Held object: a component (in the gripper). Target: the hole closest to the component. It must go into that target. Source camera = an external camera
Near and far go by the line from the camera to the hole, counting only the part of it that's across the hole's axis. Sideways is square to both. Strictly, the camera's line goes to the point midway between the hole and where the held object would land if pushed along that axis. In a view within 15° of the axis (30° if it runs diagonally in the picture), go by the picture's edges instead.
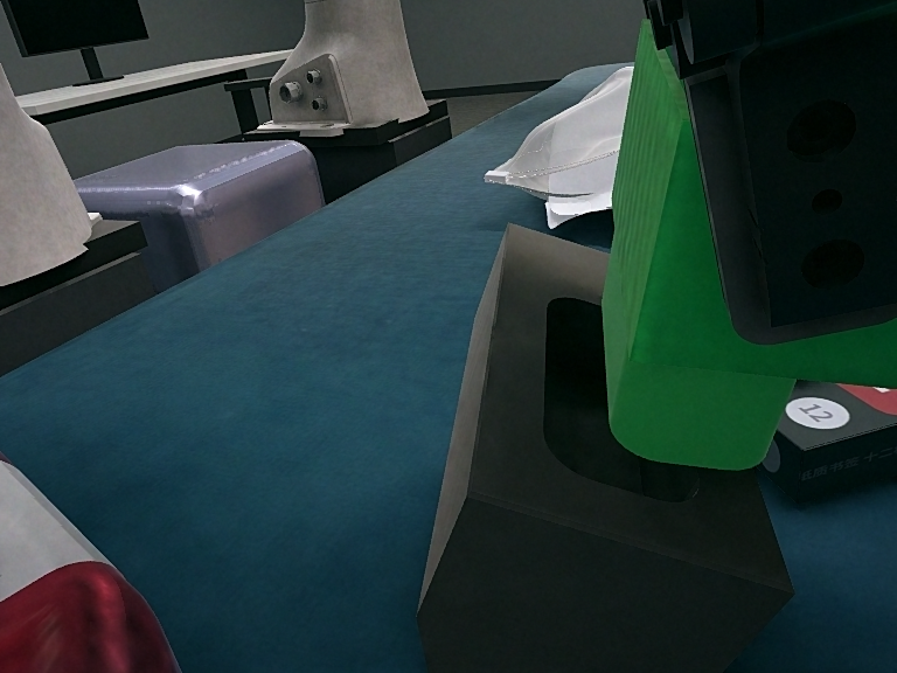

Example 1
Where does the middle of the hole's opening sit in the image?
(613, 382)
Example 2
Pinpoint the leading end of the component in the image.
(672, 364)
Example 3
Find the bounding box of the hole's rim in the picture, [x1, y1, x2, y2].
[543, 297, 699, 499]
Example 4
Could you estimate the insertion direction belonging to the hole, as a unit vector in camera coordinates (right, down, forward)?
[-0.26, 0.79, 0.56]
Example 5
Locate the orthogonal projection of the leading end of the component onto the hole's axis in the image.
(622, 364)
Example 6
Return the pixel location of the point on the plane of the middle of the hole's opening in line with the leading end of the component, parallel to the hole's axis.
(663, 381)
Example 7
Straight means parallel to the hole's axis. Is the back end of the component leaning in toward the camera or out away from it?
toward
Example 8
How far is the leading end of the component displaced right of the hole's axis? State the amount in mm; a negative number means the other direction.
8.5
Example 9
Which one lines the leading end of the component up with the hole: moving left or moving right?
Left
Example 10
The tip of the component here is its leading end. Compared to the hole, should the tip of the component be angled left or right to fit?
Left.
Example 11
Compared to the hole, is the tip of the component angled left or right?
Right.
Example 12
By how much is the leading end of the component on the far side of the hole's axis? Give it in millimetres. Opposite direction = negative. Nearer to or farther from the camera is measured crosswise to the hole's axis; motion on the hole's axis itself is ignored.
9.6
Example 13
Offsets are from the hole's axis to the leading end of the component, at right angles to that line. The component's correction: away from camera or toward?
Toward the camera.
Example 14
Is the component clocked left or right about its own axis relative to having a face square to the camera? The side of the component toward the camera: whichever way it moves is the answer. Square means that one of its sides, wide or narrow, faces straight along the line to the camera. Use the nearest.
Right
